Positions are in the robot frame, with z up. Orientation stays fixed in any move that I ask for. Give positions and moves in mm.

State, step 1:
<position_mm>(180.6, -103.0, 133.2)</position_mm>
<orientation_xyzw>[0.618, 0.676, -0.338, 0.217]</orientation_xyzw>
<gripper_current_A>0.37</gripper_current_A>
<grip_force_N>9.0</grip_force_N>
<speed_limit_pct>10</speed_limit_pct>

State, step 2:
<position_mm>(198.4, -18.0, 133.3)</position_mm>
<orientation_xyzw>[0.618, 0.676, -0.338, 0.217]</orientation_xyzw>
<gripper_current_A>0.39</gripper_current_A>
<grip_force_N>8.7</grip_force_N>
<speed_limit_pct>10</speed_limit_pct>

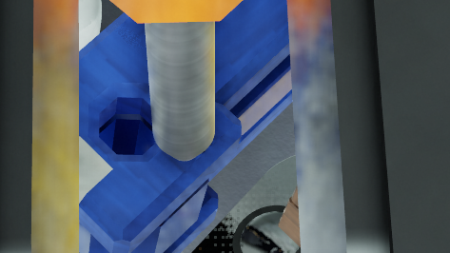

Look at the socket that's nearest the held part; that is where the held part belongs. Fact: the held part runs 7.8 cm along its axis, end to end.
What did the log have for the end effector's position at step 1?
(180.6, -103.0, 133.2)
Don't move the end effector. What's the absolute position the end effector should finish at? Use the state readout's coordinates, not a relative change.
(198.4, -18.0, 133.3)
